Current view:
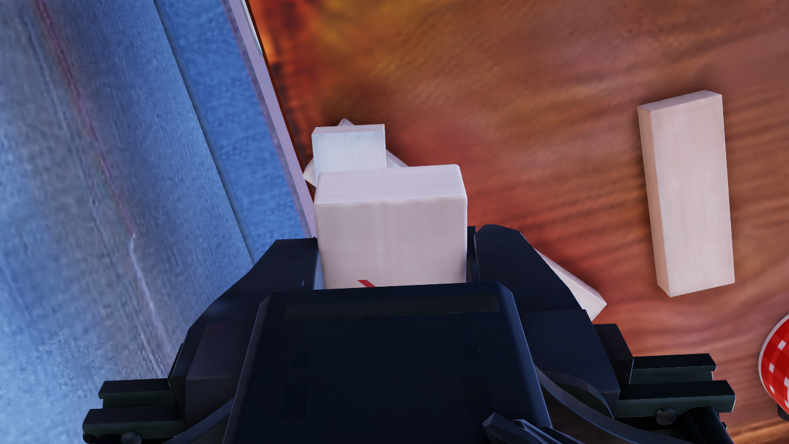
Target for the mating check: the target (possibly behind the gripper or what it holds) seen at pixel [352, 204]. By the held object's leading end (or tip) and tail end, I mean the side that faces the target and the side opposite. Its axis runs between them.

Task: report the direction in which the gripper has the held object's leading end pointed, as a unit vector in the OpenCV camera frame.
[-0.02, -0.51, 0.86]
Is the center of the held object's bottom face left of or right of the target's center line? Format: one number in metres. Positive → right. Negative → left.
0.0141
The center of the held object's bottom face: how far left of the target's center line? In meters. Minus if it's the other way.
-0.0141
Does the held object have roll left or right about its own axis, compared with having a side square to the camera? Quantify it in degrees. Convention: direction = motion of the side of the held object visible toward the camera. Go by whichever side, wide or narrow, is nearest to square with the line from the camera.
0.9 degrees left
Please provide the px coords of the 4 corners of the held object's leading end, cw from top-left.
(317, 171), (459, 162), (459, 376), (345, 383)
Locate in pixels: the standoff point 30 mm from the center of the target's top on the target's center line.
(349, 229)
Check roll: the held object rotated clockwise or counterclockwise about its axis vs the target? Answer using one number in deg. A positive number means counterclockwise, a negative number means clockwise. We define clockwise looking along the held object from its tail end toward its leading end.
0.9
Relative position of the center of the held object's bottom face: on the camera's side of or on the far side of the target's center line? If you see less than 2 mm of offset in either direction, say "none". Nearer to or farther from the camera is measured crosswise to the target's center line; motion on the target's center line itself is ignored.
camera's side
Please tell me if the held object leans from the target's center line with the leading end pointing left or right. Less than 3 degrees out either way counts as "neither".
neither
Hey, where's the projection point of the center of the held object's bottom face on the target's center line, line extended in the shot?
(333, 353)
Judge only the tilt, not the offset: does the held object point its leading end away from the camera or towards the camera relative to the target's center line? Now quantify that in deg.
11.3 degrees towards
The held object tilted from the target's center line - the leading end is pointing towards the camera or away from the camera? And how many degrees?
11.3 degrees towards
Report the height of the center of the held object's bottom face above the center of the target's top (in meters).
0.1176
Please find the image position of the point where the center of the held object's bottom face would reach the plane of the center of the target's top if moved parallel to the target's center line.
(389, 162)
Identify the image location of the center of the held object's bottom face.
(396, 284)
